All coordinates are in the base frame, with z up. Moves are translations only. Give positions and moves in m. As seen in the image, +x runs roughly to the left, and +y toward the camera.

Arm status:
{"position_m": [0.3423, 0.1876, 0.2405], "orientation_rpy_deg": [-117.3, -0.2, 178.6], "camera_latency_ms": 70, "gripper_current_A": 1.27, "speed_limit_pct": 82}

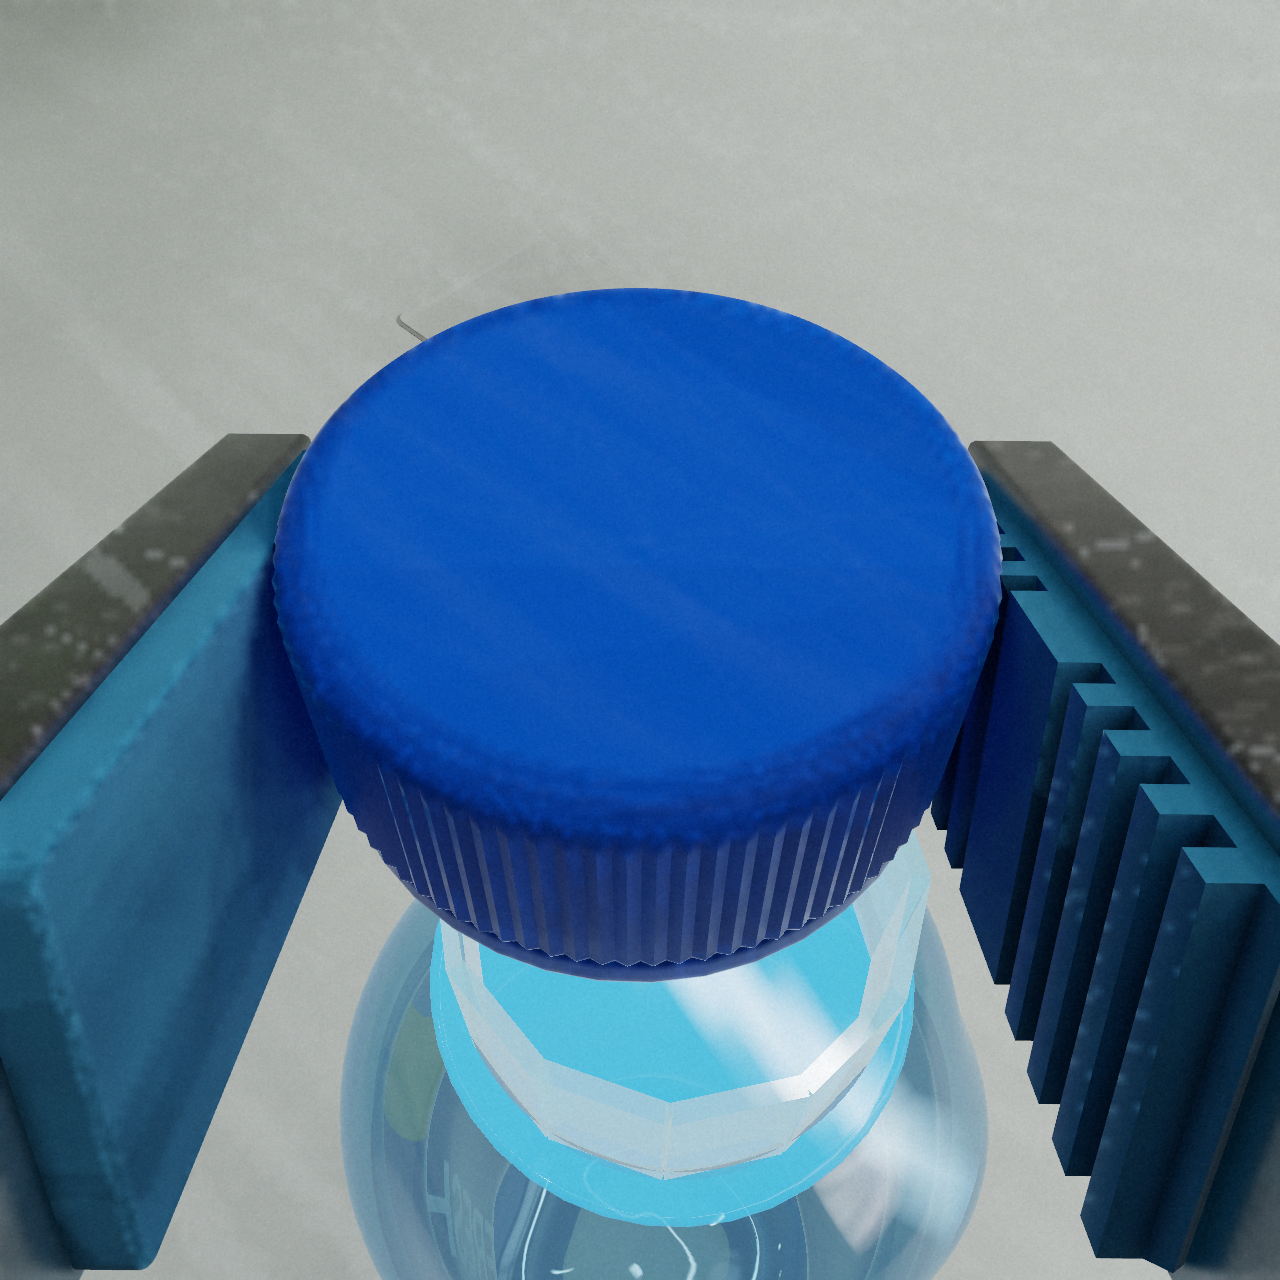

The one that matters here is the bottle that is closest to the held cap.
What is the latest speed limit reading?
82%
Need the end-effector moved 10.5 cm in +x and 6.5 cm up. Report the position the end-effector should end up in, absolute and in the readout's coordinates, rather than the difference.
[0.4473, 0.1876, 0.3055]
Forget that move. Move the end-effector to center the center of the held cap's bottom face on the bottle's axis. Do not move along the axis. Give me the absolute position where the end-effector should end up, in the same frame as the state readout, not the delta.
[0.3392, 0.1957, 0.2405]
